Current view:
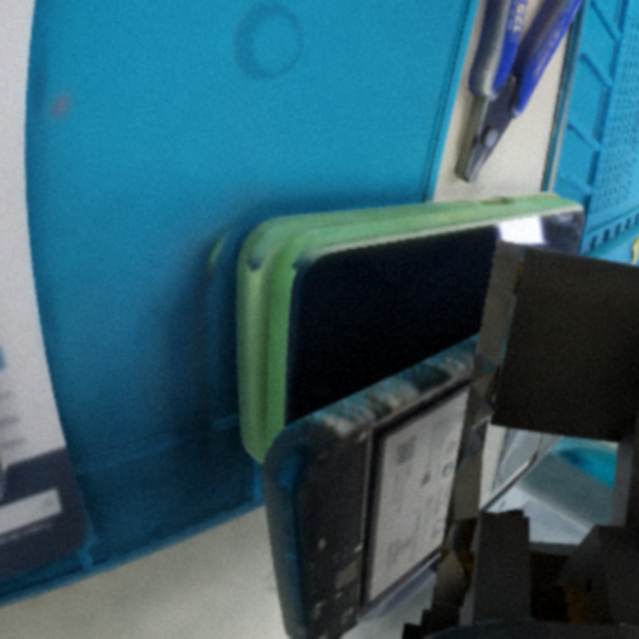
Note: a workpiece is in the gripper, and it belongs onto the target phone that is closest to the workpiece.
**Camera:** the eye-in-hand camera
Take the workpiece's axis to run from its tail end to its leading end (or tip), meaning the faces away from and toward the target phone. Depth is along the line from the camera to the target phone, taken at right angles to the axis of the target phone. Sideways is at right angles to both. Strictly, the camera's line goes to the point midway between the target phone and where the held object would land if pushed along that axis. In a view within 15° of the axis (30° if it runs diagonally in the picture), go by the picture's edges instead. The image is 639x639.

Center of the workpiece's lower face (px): [485, 419]
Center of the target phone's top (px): [473, 318]
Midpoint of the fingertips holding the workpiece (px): [513, 404]
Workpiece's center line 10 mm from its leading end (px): [512, 432]
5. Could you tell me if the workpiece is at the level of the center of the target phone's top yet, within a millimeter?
No
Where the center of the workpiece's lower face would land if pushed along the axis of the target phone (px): [414, 377]
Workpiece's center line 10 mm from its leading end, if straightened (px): [511, 433]
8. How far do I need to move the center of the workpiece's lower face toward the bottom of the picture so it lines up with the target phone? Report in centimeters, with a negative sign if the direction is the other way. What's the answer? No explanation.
-2.86
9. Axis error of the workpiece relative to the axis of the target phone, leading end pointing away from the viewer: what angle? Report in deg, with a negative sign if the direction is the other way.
-1
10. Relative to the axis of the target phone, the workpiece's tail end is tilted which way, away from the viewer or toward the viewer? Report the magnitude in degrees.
1 deg away
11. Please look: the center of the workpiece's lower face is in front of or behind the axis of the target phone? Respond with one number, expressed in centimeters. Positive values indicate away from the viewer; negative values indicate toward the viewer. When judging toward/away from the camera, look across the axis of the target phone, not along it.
-1.66
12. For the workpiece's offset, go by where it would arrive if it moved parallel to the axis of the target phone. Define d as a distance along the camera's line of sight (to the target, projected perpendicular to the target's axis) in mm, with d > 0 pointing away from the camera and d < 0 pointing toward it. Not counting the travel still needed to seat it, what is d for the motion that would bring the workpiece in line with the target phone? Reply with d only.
16.6
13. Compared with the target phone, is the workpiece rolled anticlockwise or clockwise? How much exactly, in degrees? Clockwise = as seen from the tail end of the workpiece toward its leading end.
1 deg anticlockwise
